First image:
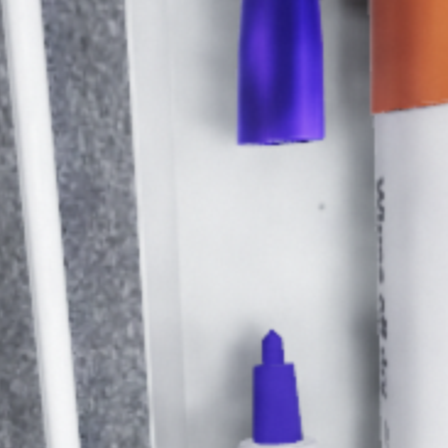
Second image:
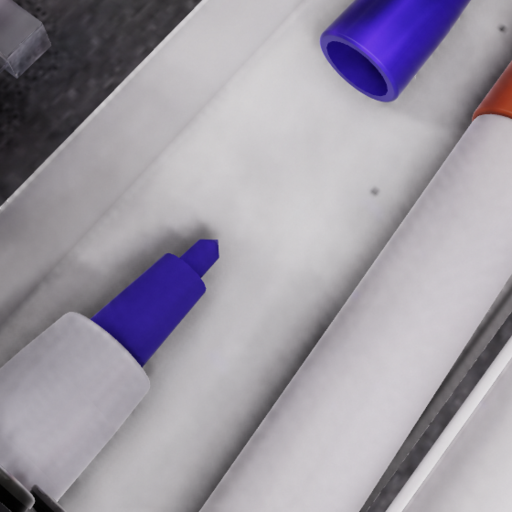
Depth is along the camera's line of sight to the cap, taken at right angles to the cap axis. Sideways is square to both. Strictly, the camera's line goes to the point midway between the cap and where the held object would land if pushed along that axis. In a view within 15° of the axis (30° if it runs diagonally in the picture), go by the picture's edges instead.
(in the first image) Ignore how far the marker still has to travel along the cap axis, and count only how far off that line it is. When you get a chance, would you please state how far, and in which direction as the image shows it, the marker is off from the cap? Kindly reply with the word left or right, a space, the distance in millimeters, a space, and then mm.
left 2 mm
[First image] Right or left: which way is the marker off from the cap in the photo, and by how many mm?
Left, 2 mm
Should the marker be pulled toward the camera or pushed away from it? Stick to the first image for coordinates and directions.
pulled
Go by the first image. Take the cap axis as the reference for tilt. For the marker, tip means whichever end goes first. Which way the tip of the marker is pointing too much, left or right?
It points too much to the left.
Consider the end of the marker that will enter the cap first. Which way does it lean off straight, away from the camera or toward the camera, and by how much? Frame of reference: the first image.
Away from the camera, 8°
